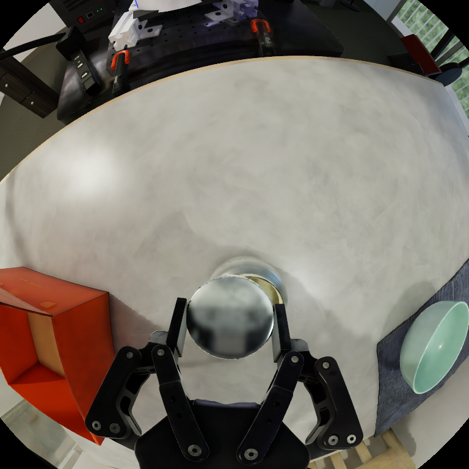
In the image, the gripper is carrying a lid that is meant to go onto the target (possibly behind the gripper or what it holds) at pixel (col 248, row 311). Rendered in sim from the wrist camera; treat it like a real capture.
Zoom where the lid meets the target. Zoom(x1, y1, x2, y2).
zoom(130, 220, 330, 420)
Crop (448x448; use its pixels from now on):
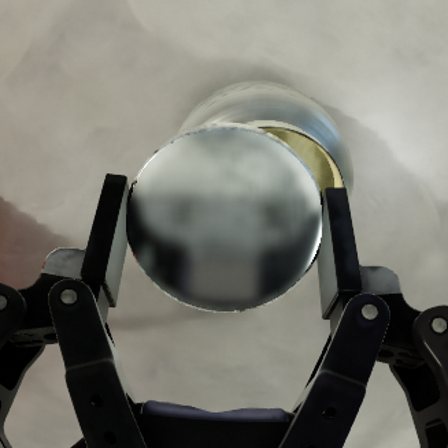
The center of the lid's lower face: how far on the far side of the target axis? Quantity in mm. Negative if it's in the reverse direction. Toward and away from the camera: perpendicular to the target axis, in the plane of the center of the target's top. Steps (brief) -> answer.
Leading end at (225, 214), target at (266, 204)
Gap along the axis ≈ 11.2 mm
Pushed straight on, it lands at (225, 203)
Its miss has a component of 5.4 px closer to the camera
Scale that way ≈ 2.53 px/mm
Offset = 5.4 / 2.53 = 2.1 mm
Answer: -2.1
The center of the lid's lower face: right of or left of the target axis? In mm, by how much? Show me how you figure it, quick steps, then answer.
Leading end at (225, 214), target at (266, 204)
Gap along the axis ≈ 11.2 mm
Pushed straight on, it lands at (225, 203)
Its miss has a component of 40.1 px left
Scale that way ≈ 2.78 px/mm
Offset = 40.1 / 2.78 = 14.4 mm
Answer: 14.4 mm left
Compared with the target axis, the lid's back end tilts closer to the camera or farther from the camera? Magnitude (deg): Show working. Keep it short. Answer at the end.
Leading end at (225, 214)
10 mm back along its center line: (225, 223)
If it were straight, that would be at (225, 226)
The difference has a component of 3.4 px closer to the camera
At about 2.83 px/mm, that's 3.4 / 2.83 = 1.2 mm
Its back end leans asin(1.2 / 10) = 7° that way, so its leading end points farther from the camera
Answer: 7 deg closer
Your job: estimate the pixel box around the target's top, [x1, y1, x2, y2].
[184, 126, 344, 274]
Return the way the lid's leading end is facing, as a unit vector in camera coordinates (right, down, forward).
[-0.01, 0.13, 0.99]
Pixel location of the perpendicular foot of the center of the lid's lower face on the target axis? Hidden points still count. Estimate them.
(268, 216)
